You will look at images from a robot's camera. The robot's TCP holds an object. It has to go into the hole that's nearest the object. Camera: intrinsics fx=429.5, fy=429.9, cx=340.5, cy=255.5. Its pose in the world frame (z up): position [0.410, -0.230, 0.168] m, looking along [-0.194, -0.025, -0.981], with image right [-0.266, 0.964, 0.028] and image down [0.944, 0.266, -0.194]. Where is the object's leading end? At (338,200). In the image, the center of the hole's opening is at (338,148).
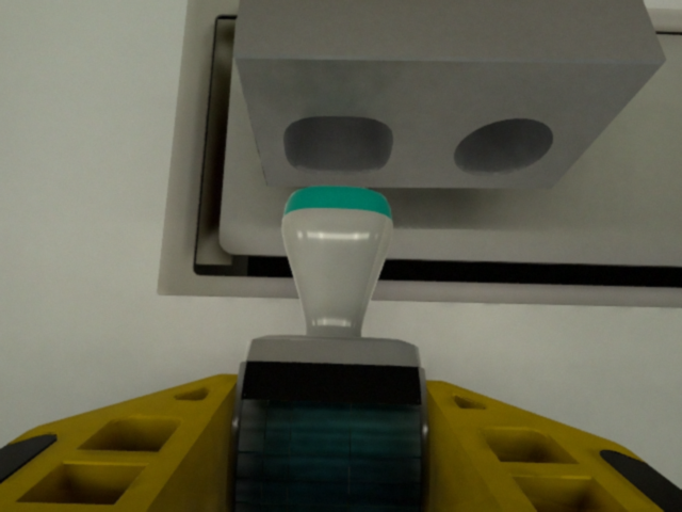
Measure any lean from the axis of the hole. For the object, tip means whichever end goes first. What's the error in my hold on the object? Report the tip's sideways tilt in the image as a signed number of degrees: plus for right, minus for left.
2°
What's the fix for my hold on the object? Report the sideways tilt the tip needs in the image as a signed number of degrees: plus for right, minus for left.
-2°
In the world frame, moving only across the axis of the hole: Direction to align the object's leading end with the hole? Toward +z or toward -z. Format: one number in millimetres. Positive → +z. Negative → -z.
-2
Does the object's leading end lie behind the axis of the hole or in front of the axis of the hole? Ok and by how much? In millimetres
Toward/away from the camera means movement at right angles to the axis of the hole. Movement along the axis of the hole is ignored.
2 mm in front
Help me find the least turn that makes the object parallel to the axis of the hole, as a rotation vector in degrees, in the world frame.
[-1, 1, 2]
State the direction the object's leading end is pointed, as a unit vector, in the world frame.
[-0.95, -0.23, -0.21]
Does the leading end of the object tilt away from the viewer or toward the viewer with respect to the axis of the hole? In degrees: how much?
1° away
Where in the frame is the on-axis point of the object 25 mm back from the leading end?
(335,292)
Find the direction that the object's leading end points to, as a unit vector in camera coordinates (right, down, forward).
[0.03, -0.92, 0.40]
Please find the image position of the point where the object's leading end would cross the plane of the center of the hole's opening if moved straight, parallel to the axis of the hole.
(338,144)
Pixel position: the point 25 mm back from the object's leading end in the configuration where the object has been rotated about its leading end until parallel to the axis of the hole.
(338,292)
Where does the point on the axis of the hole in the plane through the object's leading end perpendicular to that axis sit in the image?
(338,204)
